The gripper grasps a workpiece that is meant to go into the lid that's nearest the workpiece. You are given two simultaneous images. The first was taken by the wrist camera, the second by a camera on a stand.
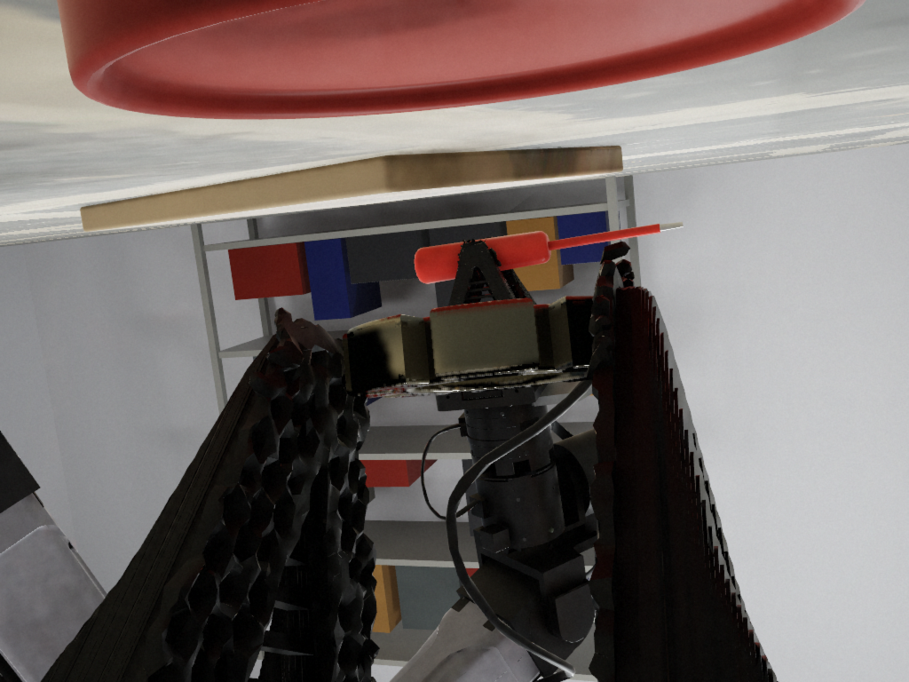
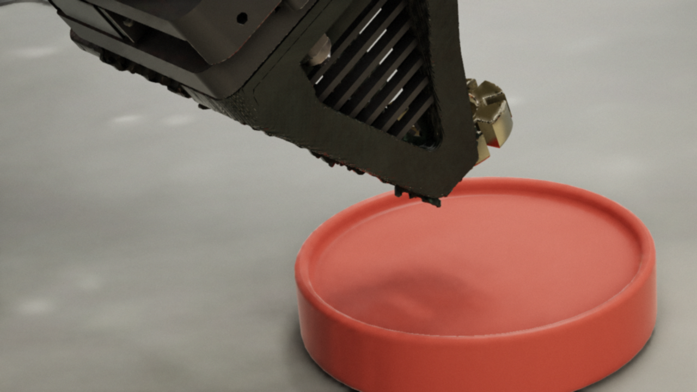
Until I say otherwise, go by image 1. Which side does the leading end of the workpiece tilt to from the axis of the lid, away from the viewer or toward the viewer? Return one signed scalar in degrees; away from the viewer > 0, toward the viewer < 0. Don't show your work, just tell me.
+15
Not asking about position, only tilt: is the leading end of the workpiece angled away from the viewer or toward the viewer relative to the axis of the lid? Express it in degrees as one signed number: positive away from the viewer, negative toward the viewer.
+15
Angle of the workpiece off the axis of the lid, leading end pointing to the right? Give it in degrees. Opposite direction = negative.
0
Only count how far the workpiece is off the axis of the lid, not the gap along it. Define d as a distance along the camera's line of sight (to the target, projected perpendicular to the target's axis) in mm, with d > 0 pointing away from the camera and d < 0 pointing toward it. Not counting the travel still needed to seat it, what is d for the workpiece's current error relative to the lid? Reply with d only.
-6.5
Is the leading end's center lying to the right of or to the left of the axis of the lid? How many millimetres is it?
Left, 0.1 mm
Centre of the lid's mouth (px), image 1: (467, 66)
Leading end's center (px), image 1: (493, 322)
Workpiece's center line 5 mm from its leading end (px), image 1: (497, 362)
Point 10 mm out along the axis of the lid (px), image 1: (476, 148)
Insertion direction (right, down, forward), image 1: [-0.11, -0.98, -0.15]
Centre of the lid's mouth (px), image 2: (472, 250)
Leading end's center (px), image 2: (441, 142)
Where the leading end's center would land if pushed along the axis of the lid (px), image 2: (449, 256)
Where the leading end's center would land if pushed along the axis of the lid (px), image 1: (466, 58)
